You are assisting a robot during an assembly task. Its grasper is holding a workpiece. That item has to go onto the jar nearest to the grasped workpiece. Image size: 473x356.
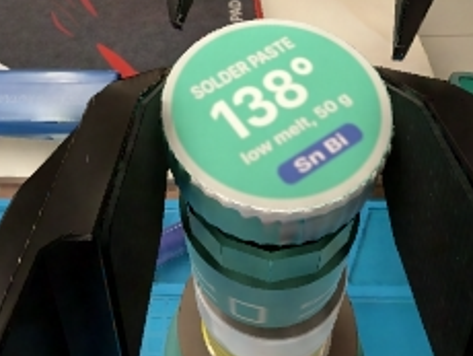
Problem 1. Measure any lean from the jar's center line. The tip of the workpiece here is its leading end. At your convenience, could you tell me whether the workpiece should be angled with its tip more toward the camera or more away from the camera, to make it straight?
Toward

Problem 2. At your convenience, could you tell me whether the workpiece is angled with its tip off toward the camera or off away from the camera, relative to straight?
Away

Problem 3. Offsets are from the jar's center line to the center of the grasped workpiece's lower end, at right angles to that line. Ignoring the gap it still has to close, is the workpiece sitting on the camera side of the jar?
No

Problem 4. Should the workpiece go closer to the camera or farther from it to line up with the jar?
Closer

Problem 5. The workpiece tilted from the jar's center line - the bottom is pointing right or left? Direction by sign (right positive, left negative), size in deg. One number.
-1
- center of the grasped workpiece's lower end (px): (270, 139)
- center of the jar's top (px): (269, 171)
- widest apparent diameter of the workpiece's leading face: 216 px
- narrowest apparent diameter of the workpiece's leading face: 187 px
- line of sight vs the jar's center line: 32°
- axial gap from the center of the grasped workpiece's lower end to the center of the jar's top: 5.4 mm
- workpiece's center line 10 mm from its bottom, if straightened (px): (273, 104)
